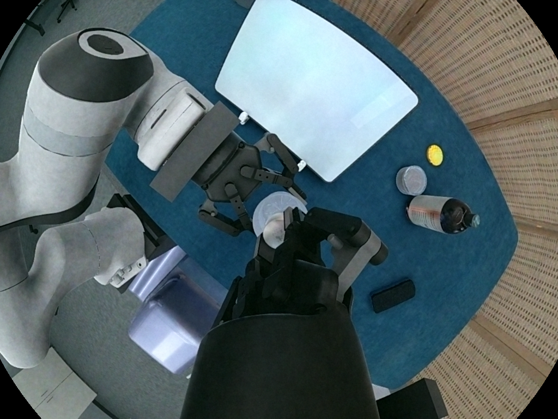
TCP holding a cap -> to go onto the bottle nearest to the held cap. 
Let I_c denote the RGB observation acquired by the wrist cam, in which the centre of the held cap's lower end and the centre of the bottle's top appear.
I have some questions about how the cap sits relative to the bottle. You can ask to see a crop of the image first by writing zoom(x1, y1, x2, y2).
zoom(250, 180, 350, 280)
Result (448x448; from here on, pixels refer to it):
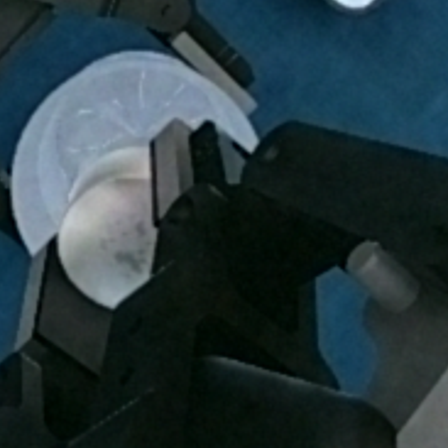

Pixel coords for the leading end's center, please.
(140, 214)

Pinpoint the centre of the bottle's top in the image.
(139, 207)

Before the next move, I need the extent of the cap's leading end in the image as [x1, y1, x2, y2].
[67, 146, 212, 277]

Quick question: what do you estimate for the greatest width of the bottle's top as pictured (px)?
145

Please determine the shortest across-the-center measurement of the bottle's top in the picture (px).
141

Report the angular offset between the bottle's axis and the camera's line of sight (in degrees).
10

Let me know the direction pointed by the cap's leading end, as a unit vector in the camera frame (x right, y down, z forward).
[0.08, -0.36, 0.93]

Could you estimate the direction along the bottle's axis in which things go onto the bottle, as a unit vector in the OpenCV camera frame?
[0.01, -0.10, 0.99]

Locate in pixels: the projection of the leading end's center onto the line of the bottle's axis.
(139, 214)

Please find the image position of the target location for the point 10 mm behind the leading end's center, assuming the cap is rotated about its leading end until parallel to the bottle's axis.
(140, 223)

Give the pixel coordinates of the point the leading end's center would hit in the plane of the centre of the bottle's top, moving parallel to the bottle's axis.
(139, 207)

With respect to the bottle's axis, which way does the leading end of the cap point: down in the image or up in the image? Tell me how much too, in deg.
15 deg up

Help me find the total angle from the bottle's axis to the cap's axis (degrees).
16

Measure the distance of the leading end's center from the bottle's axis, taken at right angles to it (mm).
0.2
